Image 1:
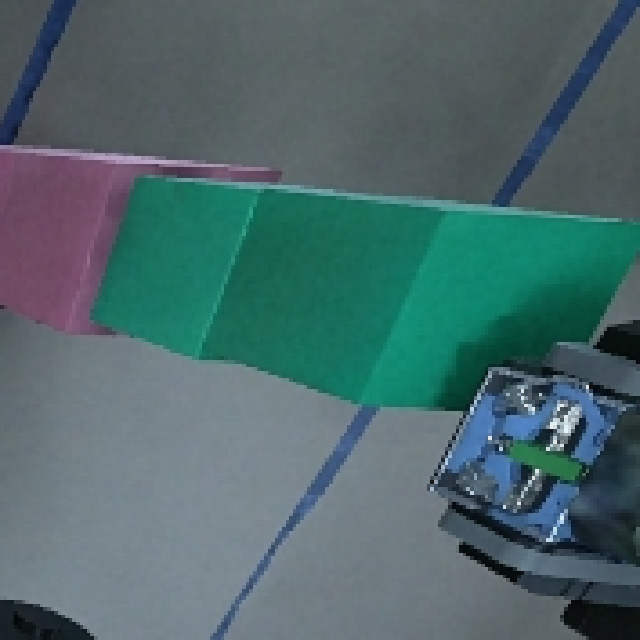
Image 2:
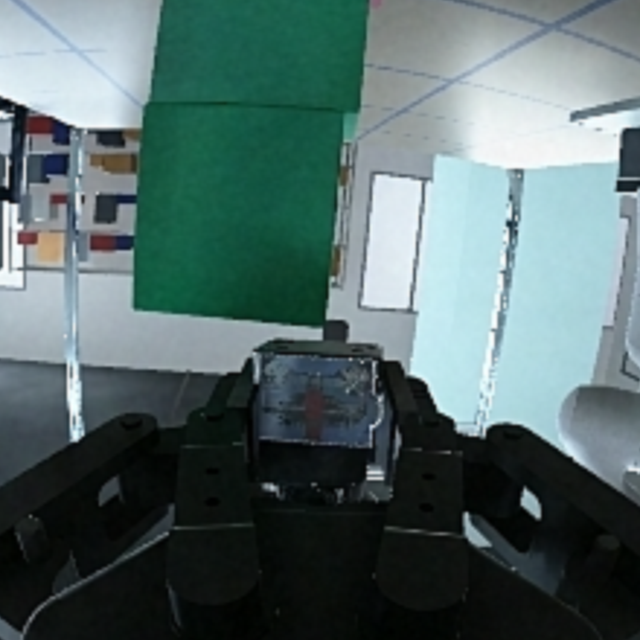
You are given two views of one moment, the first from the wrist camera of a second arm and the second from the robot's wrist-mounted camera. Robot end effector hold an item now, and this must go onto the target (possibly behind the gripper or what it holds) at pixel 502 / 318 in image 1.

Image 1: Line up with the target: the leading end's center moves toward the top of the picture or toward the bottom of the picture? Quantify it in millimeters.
23 mm up
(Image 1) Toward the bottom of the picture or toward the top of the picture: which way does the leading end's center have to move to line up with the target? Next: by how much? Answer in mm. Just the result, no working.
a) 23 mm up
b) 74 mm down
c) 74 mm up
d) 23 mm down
a
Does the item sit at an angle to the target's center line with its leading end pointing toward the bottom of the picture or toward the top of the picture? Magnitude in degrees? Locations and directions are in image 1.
1.9 degrees up
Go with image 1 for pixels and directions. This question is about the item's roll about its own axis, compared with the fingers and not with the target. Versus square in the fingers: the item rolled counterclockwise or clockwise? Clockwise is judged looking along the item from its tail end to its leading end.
counterclockwise
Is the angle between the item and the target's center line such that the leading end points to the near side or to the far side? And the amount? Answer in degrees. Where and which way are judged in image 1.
7.2 degrees to the near side
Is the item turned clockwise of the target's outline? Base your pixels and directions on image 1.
No.
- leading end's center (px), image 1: (503, 425)
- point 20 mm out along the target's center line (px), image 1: (606, 341)
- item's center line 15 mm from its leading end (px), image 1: (585, 453)
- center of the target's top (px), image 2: (243, 301)
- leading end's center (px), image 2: (321, 346)
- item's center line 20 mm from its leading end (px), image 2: (318, 415)
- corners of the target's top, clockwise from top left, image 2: (130, 310), (187, 283), (329, 296), (325, 329)
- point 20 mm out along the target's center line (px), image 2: (239, 370)
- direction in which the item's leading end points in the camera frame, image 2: [0.04, -0.99, -0.12]
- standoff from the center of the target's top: 11 mm
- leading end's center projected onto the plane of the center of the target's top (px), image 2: (324, 309)
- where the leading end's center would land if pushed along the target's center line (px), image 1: (455, 409)
